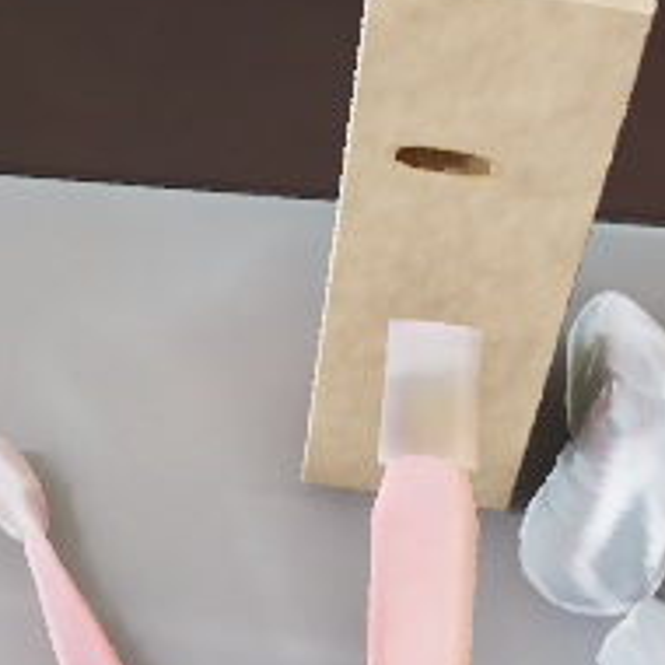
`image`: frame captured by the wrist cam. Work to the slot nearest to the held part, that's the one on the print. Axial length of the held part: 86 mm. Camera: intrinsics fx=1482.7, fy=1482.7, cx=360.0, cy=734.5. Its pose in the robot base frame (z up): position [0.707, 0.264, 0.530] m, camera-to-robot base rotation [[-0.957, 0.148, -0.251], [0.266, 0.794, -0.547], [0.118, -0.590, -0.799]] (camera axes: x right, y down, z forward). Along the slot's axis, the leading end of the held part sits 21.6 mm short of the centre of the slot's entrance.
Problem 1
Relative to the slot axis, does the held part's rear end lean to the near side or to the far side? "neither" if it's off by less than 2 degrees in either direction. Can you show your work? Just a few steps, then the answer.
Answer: If it were straight, the held part would be seen about 38° from end-on
It's seen about 53° from end-on
Its rear end leans 53 - 38 = 15° to the far side, so its leading end points to the near side
Final answer: Far side

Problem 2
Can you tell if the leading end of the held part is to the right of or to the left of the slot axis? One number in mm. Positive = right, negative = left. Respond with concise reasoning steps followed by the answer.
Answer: Leading end at (435, 327), slot at (444, 161)
Gap along the axis ≈ 21.6 mm
Pushed straight in, it lands at (443, 189)
Its miss has a component of 0.0 px left
Scale that way ≈ 10.18 px/mm
Offset = 0.0 / 10.18 = 0.0 mm
Final answer: 0.0

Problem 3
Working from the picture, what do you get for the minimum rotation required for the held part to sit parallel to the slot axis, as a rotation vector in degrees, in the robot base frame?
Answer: [14, -5, -2]

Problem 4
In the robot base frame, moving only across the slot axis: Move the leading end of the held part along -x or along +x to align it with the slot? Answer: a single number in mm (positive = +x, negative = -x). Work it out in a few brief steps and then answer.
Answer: Move right ≈ 0.0 mm, along [-0.94, 0.33, 0.11]
Move to the far side ≈ -3.1 mm, along [-0.10, 0.04, -0.99]
x: 0.0 × -0.94 + -3.1 × -0.1 = 0.3 mm
Final answer: +0.3

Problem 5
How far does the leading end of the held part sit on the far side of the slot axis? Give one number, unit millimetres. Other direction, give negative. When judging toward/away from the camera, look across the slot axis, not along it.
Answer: +3.1

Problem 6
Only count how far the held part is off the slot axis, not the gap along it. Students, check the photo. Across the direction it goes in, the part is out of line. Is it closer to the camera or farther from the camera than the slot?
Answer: Farther

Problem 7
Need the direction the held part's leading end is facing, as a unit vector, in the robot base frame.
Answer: [-0.29, -0.92, 0.26]

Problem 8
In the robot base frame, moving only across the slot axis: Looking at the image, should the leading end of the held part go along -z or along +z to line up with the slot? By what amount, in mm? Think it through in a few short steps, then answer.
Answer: Move right ≈ 0.0 mm, along [-0.94, 0.33, 0.11]
Move to the far side ≈ -3.1 mm, along [-0.10, 0.04, -0.99]
z: 0.0 × 0.11 + -3.1 × -0.99 = 3.1 mm
Final answer: +z, 3.1 mm

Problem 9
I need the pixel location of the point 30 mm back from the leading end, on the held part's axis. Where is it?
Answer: (419, 627)

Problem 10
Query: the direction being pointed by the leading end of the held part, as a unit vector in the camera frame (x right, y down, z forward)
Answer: [0.06, -0.93, 0.37]

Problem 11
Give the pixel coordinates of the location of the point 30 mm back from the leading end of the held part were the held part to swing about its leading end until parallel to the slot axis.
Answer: (420, 570)
